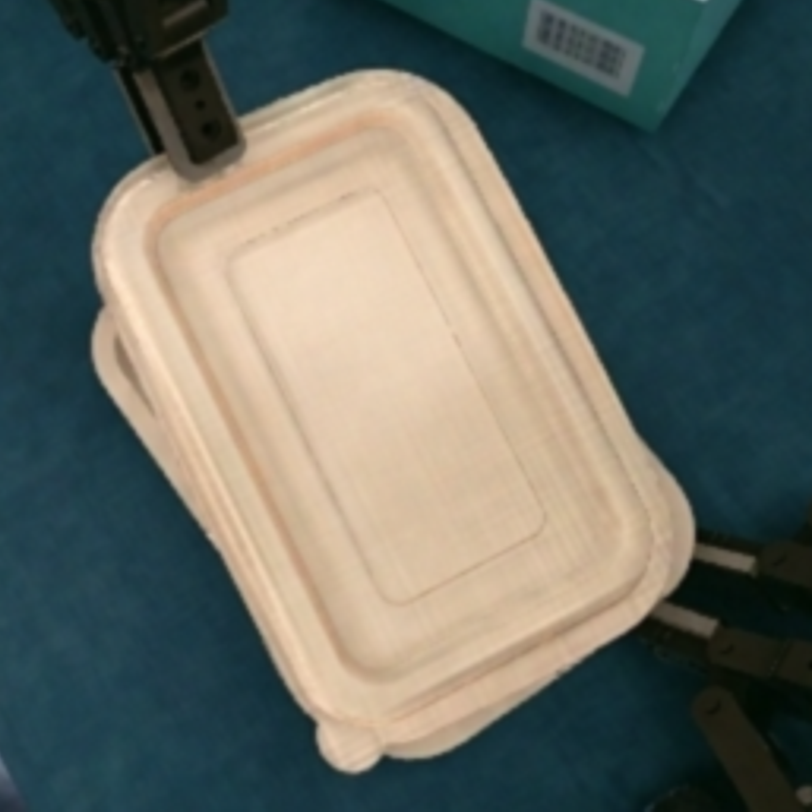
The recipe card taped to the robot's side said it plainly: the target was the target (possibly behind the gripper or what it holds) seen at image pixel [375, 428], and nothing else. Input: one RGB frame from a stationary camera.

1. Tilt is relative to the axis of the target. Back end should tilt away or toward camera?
away

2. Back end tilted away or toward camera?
toward

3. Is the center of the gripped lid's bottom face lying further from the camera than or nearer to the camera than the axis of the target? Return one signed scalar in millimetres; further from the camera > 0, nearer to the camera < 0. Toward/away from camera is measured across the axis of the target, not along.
0

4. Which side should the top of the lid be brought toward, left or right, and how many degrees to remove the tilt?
Left, 17°

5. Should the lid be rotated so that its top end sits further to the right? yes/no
no

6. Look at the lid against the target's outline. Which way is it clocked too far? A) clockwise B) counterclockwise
A

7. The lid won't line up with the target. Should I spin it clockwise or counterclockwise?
Spin it 8° counterclockwise.
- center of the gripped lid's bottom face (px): x=381, y=393
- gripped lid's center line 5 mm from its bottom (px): x=386, y=391
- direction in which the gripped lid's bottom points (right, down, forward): [-0.10, 0.19, 0.98]
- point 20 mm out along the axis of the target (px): x=376, y=409
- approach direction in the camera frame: [0.18, 0.37, 0.91]

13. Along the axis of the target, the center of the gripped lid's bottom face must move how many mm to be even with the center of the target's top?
Hard to tell from this far: probably 0 to 48 mm. A closer look would settle it.
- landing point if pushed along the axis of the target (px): x=379, y=428
